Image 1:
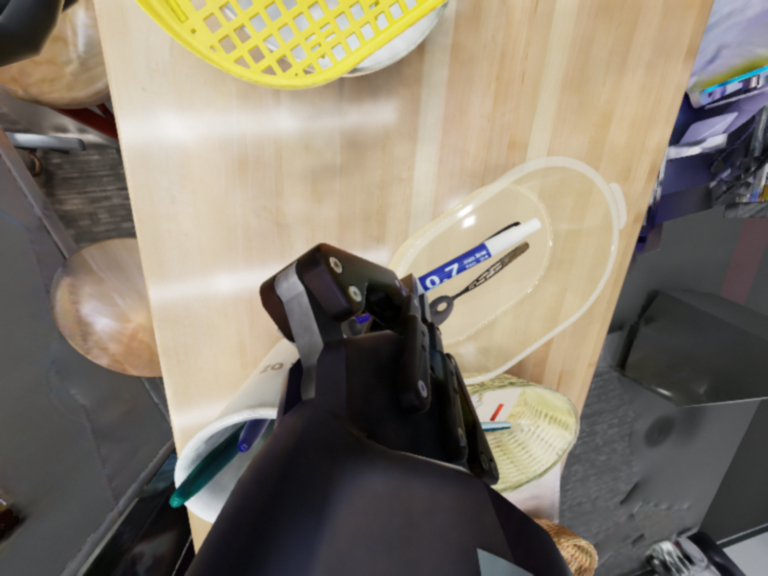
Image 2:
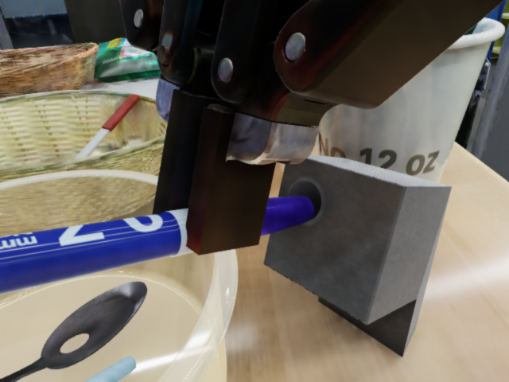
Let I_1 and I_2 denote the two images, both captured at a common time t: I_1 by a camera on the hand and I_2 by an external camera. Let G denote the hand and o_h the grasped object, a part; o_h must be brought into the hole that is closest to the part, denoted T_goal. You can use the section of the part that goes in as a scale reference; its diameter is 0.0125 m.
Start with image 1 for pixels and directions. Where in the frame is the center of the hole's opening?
[355, 327]
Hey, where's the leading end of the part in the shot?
[358, 318]
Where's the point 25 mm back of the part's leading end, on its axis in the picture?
[385, 304]
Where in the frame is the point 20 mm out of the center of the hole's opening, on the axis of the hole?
[376, 318]
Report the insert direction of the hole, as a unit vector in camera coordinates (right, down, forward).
[-0.83, 0.43, 0.36]
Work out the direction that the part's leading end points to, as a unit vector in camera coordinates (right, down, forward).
[-0.83, 0.47, 0.29]
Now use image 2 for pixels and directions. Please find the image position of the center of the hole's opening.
[304, 201]
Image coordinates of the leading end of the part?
[303, 209]
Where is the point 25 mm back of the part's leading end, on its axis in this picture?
[254, 218]
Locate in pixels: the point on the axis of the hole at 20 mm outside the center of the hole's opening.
[269, 202]
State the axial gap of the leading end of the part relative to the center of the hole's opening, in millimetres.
7.1
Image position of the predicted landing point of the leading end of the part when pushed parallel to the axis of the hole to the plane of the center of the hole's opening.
[315, 208]
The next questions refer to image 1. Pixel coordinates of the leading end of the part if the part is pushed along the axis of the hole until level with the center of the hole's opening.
[351, 322]
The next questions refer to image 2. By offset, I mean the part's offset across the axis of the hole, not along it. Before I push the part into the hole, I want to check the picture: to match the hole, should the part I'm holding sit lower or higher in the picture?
higher
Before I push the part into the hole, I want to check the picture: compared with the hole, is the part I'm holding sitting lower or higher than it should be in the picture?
lower
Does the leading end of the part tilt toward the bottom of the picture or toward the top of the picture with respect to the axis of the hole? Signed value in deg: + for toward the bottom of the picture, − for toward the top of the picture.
-4
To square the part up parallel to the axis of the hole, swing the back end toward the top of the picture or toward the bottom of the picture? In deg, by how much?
4° up
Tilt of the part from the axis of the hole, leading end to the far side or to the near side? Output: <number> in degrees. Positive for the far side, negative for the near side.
-2
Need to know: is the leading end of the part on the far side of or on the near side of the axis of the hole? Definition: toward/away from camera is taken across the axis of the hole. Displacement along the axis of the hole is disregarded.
near side
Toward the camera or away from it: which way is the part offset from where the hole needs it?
Toward
